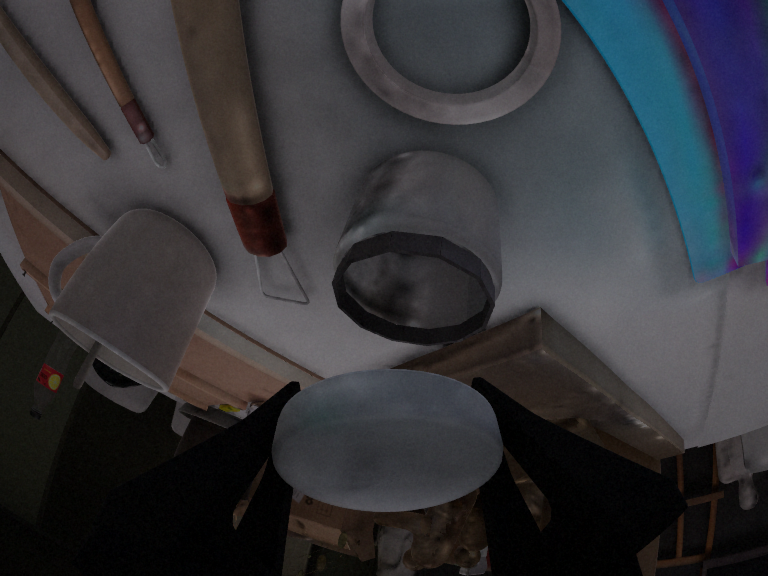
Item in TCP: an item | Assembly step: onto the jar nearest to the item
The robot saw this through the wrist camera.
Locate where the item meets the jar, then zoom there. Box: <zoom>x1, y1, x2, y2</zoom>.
<zoom>250, 170, 610, 530</zoom>
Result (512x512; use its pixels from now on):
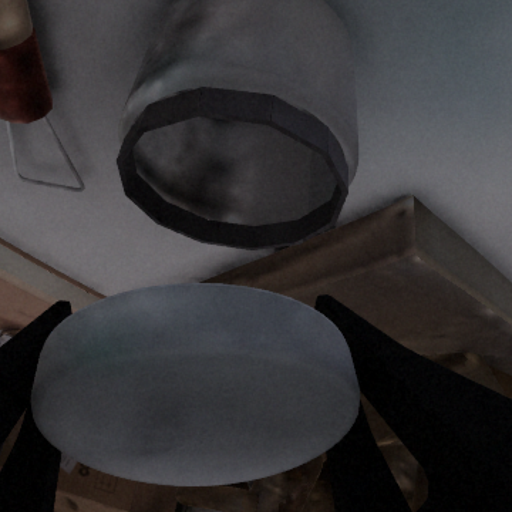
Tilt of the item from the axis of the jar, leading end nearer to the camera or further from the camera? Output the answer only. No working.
Further
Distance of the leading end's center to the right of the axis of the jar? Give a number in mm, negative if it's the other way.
0.6
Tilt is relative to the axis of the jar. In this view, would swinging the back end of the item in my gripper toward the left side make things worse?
No
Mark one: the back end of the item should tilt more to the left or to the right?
left
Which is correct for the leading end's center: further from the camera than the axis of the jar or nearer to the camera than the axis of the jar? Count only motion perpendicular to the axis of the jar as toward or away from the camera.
Further
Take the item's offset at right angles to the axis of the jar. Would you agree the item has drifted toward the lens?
No
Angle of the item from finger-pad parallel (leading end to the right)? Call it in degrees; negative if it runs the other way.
0
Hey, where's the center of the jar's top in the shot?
(229, 194)
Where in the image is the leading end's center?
(195, 387)
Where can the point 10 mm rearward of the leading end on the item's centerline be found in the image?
(196, 432)
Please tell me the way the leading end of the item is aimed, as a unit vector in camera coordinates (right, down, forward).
[-0.01, -0.54, 0.84]
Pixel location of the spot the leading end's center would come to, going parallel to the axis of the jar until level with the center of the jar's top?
(230, 199)
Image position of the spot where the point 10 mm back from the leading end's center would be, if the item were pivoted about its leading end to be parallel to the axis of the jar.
(185, 436)
